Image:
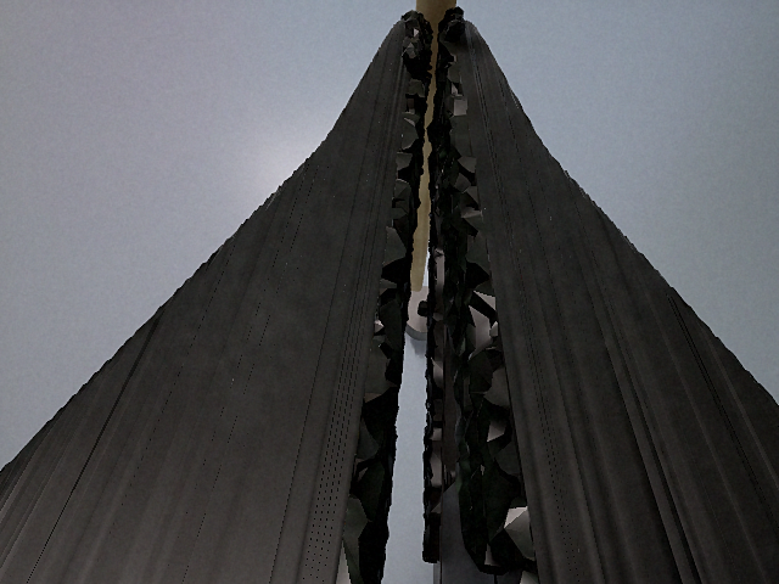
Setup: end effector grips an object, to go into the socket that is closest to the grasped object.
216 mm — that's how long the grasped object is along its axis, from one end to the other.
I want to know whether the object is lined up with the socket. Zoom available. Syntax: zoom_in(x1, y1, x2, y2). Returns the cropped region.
zoom_in(350, 220, 480, 350)
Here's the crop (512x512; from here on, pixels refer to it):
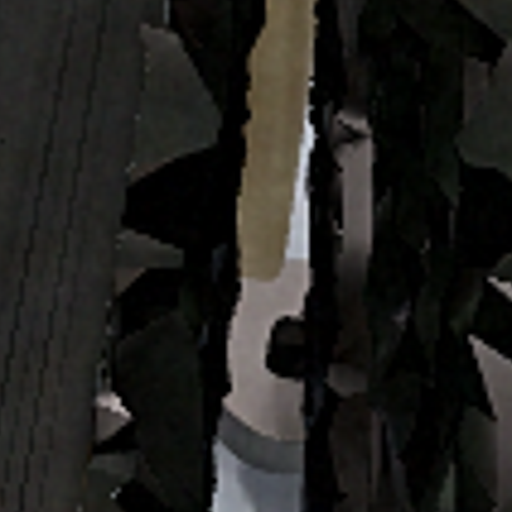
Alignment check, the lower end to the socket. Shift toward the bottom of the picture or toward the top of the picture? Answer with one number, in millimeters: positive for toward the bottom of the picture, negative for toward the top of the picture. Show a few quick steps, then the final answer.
Lower end at (254, 249), socket at (299, 349)
Gap along the axis ≈ 38.8 mm
Pushed straight in, it lands at (245, 313)
Its miss has a component of 35.9 px toward the top of the picture
Scale that way ≈ 7.8 px/mm
Offset = 35.9 / 7.8 = 4.6 mm
=> 4.6
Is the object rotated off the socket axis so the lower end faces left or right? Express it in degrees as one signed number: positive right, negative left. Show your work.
Lower end at (254, 249)
50 mm back along its center line: (262, 133)
If it were straight, that would be at (270, 130)
The difference has a component of 7.4 px left
At about 11.41 px/mm, that's 7.4 / 11.41 = 0.6 mm
Its rear end leans asin(0.6 / 50) = 1° that way, so its lower end points right
=> 1
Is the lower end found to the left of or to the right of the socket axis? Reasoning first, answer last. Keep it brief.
Lower end at (254, 249), socket at (299, 349)
Gap along the axis ≈ 38.8 mm
Pushed straight in, it lands at (245, 313)
Its miss has a component of 53.3 px left
Scale that way ≈ 8.0 px/mm
Offset = 53.3 / 8.0 = 6.7 mm
=> left
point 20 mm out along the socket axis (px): (307, 321)
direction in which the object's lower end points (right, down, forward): [0.03, 0.19, 0.98]
